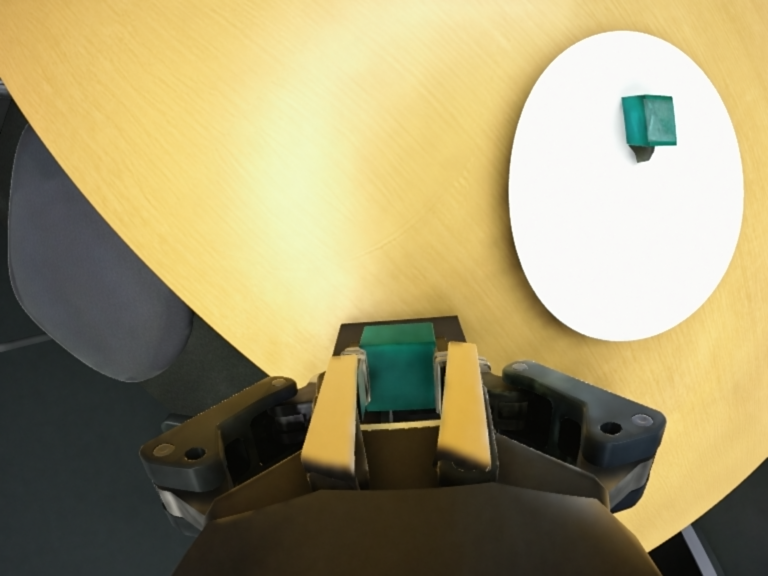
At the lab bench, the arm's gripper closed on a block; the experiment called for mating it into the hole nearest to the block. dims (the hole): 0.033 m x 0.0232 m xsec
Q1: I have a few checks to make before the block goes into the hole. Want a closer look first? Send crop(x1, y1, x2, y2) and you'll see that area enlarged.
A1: crop(300, 280, 500, 480)
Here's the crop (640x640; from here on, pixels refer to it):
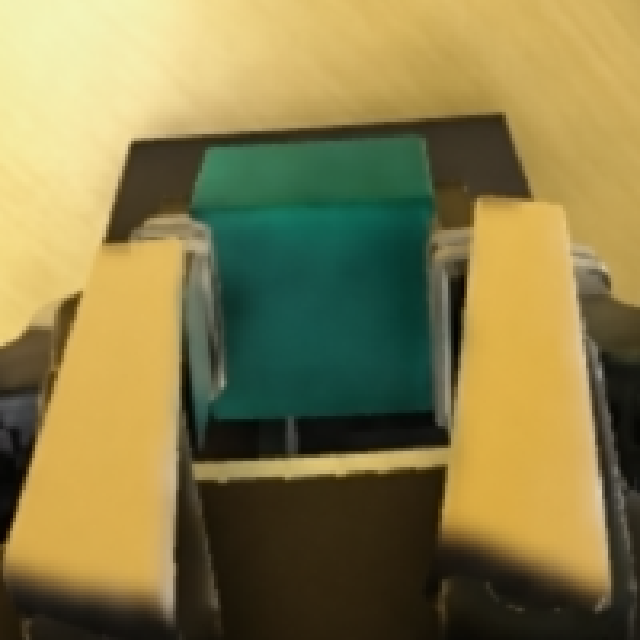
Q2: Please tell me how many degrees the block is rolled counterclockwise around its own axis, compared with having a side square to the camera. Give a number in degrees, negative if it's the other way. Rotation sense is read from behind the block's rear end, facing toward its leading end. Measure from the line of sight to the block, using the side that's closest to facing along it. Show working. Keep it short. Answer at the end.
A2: Across its leading end, its midline runs from [220, 379] to [434, 369]
Square to the camera, that would run from [220, 382] to [433, 365]
So it's rolled about 3° clockwise
Answer: -3
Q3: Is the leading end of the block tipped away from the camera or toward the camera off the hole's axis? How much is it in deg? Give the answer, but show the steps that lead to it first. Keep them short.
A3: Leading end at [327, 375]
30 mm back along its center line: [313, 196]
If it were straight, that would be at [312, 208]
The difference has a component of 13.3 px away from the camera
At about 3.79 px/mm, that's 13.3 / 3.79 = 3.5 mm
Its rear end leans asin(3.5 / 30) = 7° that way, so its leading end points toward the camera
Answer: toward, 7 deg
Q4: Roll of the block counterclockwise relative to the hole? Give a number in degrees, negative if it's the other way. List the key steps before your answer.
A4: Across its leading end, its midline runs from [220, 379] to [434, 369]
Matched to the hole, that would run from [220, 381] to [433, 367]
So it's rolled about 2° clockwise
Answer: -2
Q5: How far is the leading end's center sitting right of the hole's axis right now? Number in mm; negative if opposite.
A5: -10.2
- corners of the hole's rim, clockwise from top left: [288, 354], [493, 339], [515, 437], [286, 455]
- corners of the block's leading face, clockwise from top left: [227, 340], [429, 330], [439, 412], [212, 422]
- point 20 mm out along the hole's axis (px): [391, 290]
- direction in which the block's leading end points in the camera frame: [0.09, 0.96, 0.27]
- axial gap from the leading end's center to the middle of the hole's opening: 3.9 mm
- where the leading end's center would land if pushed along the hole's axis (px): [328, 394]
